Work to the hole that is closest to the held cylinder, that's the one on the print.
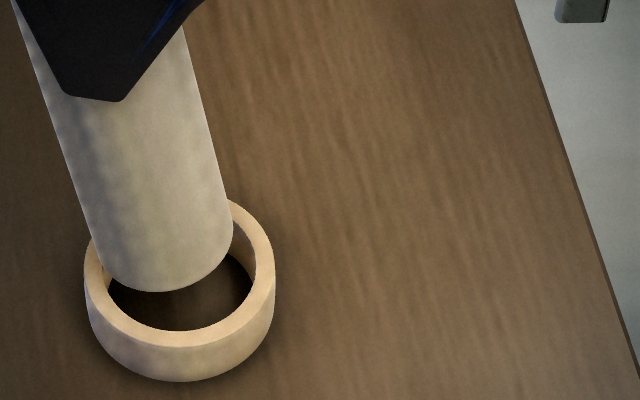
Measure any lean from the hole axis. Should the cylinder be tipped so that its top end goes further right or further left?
right
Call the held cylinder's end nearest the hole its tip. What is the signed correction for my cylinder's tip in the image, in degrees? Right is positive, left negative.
-8°
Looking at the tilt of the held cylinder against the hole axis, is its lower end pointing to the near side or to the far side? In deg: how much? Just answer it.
near side, 4°
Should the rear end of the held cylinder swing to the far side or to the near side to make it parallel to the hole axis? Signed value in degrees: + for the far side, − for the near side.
-4
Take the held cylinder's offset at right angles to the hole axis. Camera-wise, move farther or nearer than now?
Nearer
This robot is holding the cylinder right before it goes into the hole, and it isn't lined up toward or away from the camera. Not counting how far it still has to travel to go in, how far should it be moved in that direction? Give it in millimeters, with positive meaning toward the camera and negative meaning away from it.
+3.8 mm
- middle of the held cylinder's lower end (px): (165, 237)
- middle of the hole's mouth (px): (179, 265)
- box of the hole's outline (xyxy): [102, 202, 255, 329]
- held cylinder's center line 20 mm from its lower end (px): (148, 178)
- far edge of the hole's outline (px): (175, 202)
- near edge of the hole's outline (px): (183, 330)
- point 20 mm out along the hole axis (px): (176, 211)
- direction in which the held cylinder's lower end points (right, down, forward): [0.12, 0.61, 0.78]
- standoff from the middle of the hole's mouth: 5.2 mm
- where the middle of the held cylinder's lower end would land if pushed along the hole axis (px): (166, 251)
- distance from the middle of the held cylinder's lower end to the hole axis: 4.6 mm
